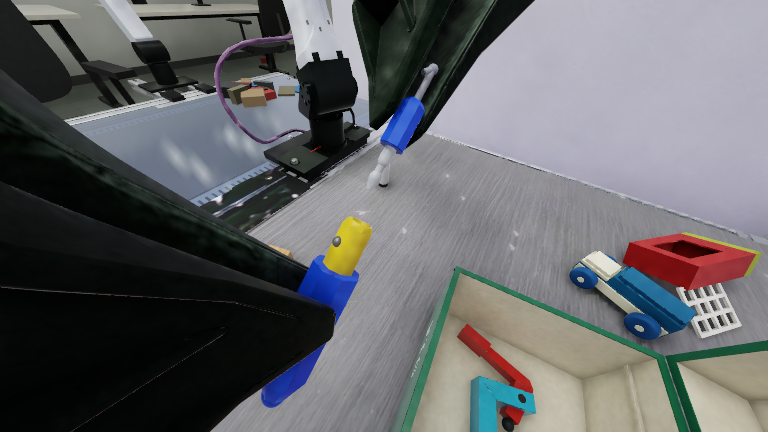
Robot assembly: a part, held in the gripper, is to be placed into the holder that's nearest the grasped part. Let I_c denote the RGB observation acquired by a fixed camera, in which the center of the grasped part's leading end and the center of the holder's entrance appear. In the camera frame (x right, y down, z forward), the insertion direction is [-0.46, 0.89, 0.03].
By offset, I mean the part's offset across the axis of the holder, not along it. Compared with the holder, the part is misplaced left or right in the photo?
Left
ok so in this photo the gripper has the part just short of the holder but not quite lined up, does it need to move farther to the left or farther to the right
farther to the right
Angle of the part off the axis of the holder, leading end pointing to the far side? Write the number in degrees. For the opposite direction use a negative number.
0
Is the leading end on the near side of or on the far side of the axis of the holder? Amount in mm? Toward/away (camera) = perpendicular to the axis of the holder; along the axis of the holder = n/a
Unclear from this view: probably between 1 mm to the near side and 14 mm to the far side. A closer look or another angle would help.
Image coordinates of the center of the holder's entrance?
[360, 222]
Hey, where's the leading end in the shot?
[368, 190]
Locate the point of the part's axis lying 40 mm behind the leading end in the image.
[422, 89]
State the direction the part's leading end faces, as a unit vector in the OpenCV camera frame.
[-0.47, 0.88, 0.02]
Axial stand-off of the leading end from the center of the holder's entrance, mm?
11 mm
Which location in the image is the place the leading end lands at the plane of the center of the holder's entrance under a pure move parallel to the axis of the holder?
[353, 218]
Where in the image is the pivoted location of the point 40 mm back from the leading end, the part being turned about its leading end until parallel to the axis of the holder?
[420, 88]
